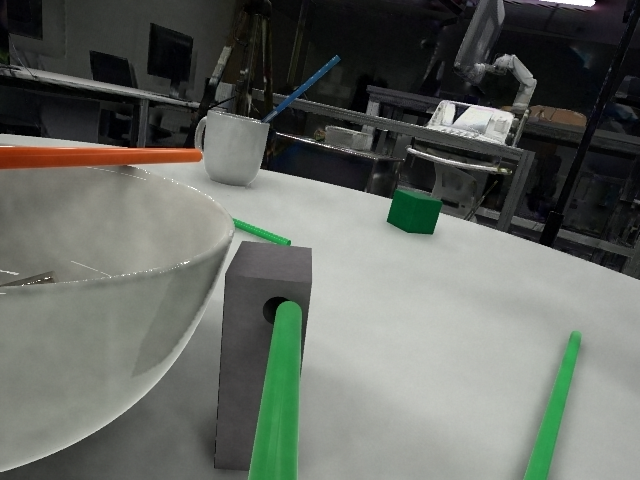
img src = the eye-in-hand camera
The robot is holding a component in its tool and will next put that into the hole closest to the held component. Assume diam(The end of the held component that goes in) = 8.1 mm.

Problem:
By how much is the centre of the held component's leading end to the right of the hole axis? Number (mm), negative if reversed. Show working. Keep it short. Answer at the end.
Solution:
Leading end at x=289, y=312, hole at x=278, y=311
Gap along the axis ≈ 0.5 mm
Pushed straight in, it lands at x=289, y=312
Its miss has a component of 10.4 px to the right
Scale that way ≈ 3.15 px/mm
Offset = 10.4 / 3.15 = 3.3 mm
Answer: 3.3

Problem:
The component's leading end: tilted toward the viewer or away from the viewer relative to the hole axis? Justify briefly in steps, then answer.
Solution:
Leading end at x=289, y=312
50 mm back along its center line: x=279, y=414
If it were straight, that would be at x=277, y=424
The difference has a component of 9.8 px toward the viewer
At about 4.11 px/mm, that's 9.8 / 4.11 = 2.4 mm
Its rear end leans asin(2.4 / 50) = 3° that way, so its leading end points away from the viewer
Answer: away

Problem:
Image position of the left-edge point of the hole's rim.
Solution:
x=262, y=309

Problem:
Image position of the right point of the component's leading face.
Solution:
x=301, y=314

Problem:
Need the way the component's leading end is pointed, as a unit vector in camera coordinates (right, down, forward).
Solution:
[-0.03, -0.25, 0.97]
